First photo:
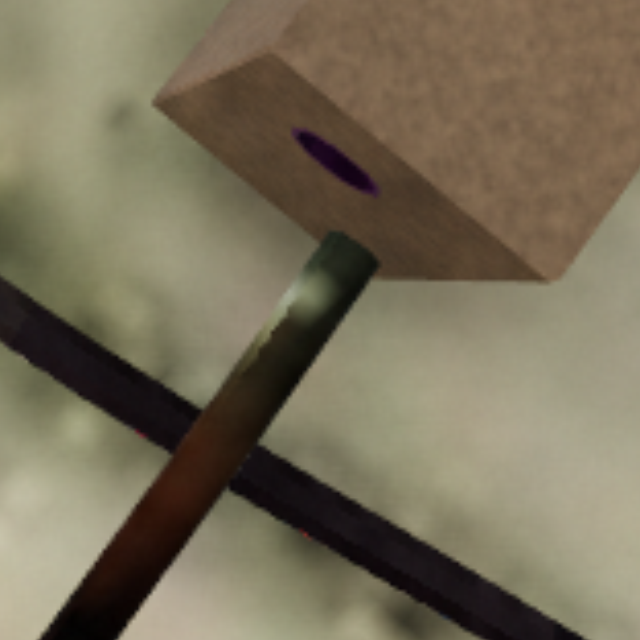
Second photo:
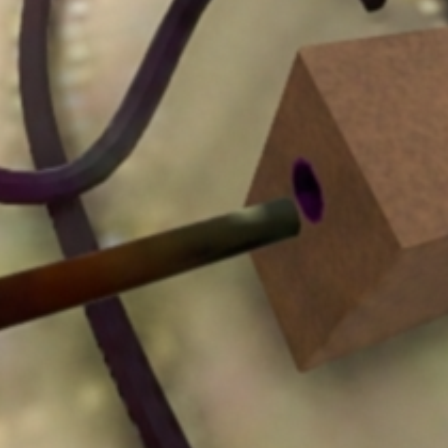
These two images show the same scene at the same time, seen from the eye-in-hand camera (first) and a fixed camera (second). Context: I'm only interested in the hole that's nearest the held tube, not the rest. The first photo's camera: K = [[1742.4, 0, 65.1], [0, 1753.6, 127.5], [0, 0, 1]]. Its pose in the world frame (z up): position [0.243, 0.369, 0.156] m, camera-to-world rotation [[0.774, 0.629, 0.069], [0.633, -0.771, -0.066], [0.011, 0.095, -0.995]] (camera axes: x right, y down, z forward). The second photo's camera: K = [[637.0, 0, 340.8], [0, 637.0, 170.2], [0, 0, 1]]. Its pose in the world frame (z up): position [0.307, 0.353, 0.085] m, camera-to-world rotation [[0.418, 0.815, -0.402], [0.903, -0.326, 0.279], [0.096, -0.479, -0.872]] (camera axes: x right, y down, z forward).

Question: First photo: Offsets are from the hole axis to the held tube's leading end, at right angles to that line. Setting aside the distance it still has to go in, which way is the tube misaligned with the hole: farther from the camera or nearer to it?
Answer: Nearer

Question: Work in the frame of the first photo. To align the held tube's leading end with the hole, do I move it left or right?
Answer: left

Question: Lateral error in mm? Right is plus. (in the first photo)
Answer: 6 mm

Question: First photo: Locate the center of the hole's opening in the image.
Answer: (335, 162)

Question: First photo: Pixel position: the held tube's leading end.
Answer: (356, 246)

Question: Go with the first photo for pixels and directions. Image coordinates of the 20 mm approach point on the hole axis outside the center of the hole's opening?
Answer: (193, 349)

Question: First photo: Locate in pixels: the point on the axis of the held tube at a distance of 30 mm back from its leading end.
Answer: (135, 542)

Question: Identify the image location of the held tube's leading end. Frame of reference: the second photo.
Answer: (292, 216)

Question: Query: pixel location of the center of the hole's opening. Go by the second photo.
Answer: (307, 190)

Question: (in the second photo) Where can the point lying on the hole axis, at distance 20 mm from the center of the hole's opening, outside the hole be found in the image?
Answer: (159, 228)

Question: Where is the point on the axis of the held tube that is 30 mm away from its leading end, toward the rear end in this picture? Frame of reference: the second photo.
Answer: (25, 288)

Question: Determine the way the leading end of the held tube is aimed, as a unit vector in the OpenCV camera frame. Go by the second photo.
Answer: [0.86, -0.21, 0.47]

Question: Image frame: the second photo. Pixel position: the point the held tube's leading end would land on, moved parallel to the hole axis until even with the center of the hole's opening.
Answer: (330, 206)

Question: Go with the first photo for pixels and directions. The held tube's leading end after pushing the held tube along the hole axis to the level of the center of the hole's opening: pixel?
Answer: (394, 196)

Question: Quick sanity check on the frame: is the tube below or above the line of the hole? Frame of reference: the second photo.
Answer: Below
